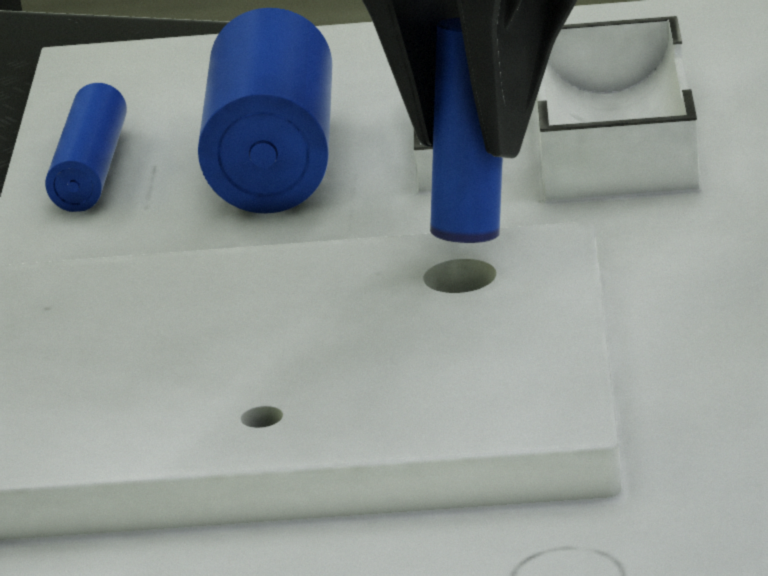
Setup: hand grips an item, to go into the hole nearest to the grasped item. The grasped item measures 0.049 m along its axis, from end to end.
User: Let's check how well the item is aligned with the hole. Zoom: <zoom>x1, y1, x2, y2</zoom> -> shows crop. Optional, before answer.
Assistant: <zoom>300, 100, 600, 400</zoom>
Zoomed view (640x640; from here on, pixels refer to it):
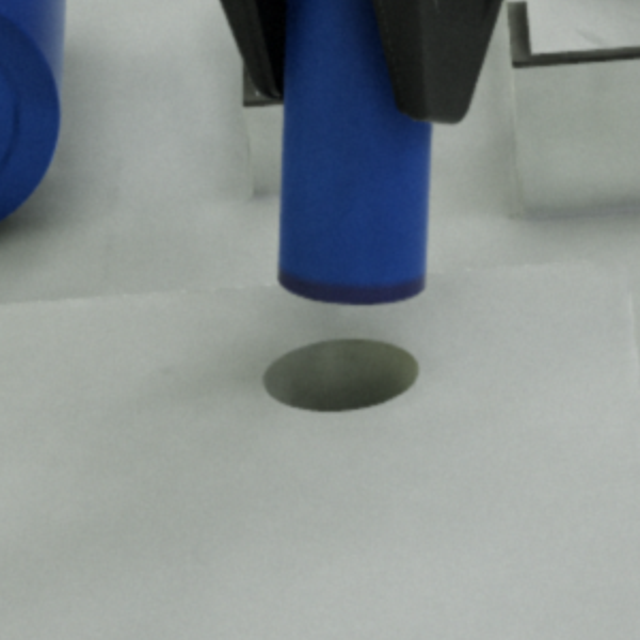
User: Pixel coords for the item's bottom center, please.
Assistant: [351, 286]
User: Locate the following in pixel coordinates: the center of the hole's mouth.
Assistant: [340, 374]
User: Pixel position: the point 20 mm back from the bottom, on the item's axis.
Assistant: [359, 107]
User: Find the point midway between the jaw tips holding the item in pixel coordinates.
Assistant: [362, 109]
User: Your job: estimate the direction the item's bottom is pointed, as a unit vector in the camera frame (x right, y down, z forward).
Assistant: [-0.03, 0.96, 0.28]
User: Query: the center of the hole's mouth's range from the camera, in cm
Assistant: 70.7 cm
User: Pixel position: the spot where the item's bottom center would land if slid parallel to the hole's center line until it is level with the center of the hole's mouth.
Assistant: [357, 360]
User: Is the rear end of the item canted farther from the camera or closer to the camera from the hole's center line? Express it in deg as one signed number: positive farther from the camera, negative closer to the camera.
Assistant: 11
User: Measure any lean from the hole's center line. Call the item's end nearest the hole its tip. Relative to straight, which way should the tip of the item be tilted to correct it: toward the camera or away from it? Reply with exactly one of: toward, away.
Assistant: away
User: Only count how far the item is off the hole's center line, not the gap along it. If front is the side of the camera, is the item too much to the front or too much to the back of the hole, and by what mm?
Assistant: Too much to the back, 3.0 mm.
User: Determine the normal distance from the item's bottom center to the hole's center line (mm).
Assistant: 3.6
